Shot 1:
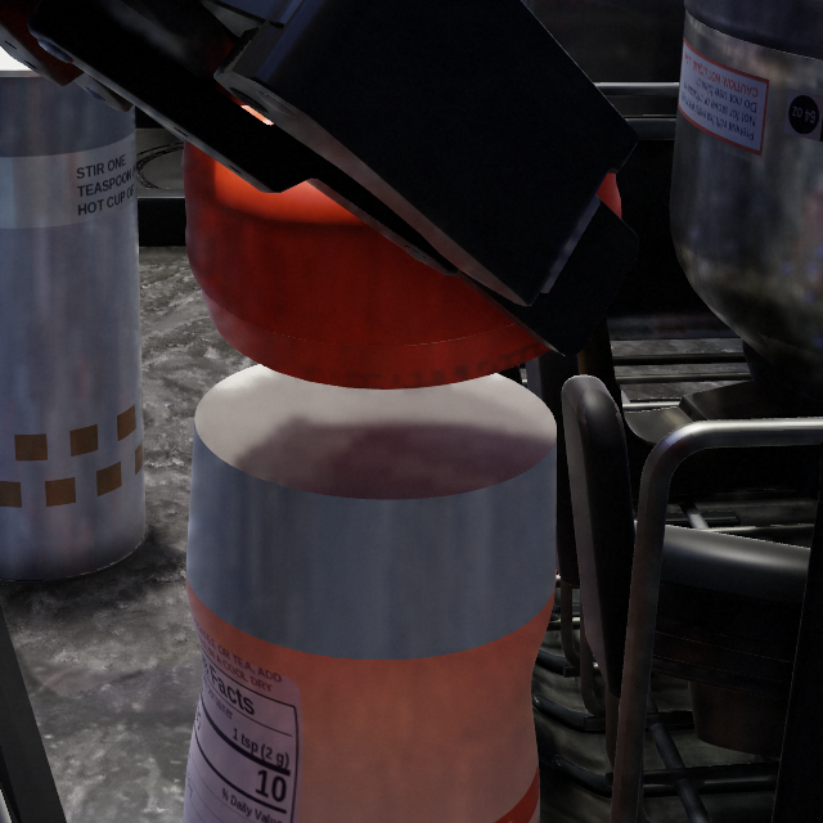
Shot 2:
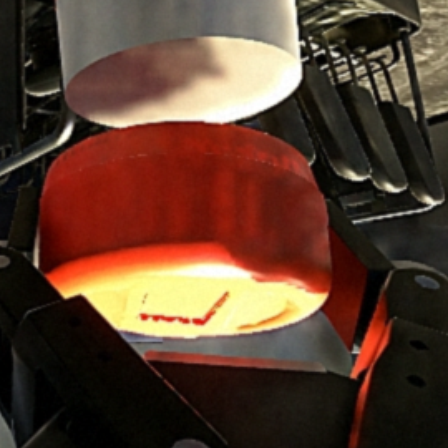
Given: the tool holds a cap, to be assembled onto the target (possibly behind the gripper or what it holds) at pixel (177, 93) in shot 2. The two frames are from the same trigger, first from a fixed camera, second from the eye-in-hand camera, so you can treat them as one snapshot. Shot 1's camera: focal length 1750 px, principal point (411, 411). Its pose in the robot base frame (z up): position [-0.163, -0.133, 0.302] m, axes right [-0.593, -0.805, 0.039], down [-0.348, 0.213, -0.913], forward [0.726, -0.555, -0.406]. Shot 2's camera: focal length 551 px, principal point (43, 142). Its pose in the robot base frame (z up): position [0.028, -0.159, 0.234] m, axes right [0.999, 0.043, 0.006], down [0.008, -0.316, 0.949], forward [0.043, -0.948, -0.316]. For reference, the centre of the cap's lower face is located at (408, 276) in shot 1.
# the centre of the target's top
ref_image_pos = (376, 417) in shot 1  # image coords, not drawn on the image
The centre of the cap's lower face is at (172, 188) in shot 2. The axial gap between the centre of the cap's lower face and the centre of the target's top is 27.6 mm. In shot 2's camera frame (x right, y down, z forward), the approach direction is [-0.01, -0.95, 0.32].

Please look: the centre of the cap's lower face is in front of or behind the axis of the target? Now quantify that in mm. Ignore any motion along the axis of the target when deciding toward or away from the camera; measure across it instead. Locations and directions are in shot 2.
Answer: 3 mm behind
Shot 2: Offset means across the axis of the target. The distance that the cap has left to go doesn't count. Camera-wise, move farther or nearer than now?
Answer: Nearer
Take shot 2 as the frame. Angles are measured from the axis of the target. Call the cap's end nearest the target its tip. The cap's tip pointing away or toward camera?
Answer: away
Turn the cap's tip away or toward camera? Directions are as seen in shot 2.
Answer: toward
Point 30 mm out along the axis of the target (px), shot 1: (381, 262)
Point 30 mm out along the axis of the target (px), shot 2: (186, 193)
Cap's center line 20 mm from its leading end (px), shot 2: (175, 256)
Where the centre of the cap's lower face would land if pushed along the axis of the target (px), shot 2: (164, 98)
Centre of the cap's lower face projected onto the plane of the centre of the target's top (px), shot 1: (402, 418)
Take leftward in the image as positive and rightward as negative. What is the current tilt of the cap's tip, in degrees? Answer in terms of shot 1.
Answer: -6°
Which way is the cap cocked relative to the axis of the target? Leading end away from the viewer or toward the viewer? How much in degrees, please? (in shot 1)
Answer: 11° away
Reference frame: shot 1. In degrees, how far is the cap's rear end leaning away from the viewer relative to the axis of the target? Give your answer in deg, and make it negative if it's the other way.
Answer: -11
